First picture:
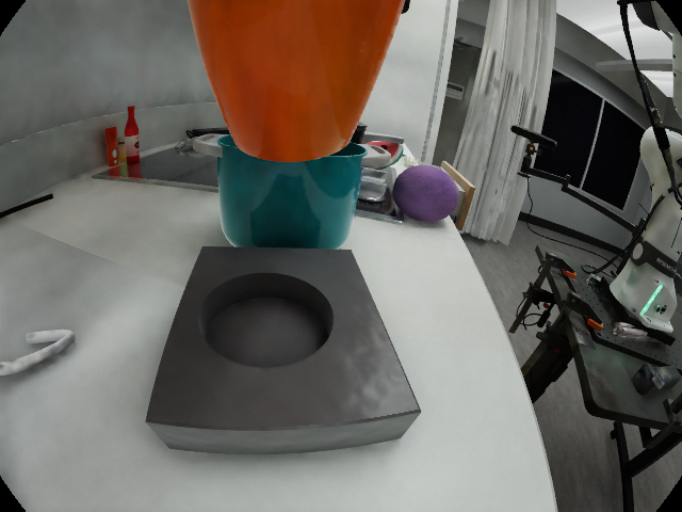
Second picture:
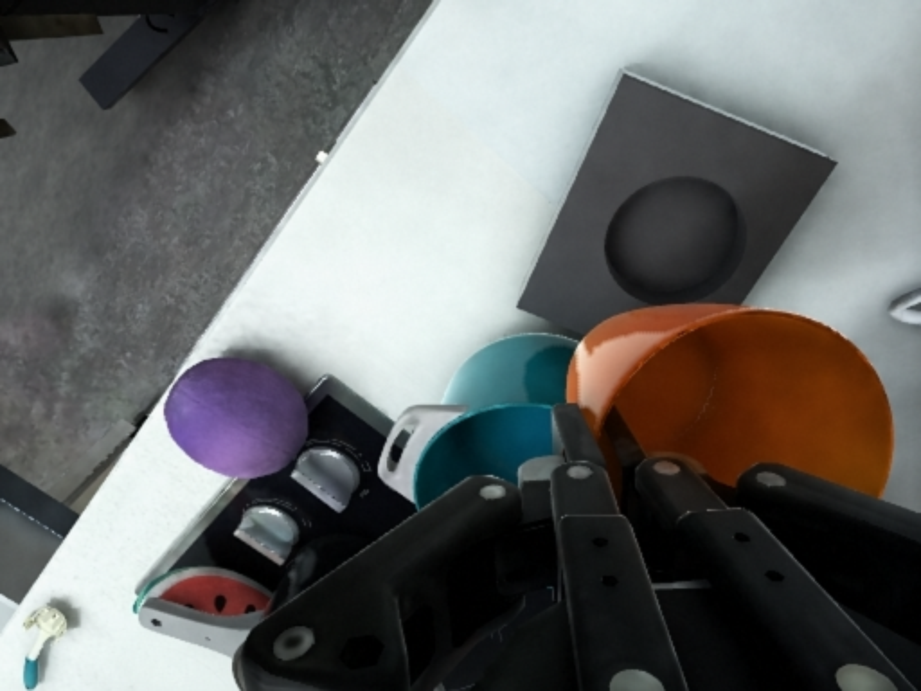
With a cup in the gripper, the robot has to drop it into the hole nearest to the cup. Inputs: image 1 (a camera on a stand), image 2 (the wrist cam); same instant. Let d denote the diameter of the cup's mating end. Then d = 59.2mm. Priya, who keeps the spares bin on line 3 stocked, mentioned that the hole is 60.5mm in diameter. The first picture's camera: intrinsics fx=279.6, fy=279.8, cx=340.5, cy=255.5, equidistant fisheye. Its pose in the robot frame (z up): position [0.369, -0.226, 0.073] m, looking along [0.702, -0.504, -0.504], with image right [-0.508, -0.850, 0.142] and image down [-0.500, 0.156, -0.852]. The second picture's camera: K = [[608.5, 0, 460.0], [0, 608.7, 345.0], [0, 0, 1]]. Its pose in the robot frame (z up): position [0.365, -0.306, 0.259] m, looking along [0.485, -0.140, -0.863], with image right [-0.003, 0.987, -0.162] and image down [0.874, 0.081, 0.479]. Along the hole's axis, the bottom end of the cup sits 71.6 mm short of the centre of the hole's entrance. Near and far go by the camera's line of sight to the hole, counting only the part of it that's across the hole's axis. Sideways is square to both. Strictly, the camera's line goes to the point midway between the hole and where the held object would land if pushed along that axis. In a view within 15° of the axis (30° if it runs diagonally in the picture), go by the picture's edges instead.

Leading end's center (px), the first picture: (292, 132)
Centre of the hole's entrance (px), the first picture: (265, 311)
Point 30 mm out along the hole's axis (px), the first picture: (265, 253)
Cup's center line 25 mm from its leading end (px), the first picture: (293, 78)
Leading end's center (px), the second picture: (634, 378)
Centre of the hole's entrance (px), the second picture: (674, 244)
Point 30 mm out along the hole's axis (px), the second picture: (684, 269)
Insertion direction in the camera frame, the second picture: [0.16, -0.48, 0.86]
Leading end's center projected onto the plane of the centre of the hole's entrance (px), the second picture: (621, 299)
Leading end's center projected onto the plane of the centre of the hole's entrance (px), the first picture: (283, 269)
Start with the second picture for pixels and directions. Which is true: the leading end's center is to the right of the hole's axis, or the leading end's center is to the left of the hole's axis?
Left
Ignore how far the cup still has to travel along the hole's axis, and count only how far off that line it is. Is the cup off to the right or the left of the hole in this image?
The left
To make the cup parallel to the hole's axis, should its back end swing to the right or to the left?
Left
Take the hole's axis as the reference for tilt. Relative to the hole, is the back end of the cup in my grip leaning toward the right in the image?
Yes
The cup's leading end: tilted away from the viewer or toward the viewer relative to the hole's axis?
Away
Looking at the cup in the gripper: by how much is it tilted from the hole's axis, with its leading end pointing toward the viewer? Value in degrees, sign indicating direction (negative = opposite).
-11
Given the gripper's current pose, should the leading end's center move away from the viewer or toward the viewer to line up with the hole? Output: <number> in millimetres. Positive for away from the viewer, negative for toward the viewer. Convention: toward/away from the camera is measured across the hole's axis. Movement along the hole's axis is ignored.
-19.1
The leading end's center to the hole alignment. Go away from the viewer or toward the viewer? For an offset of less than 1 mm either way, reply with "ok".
Toward
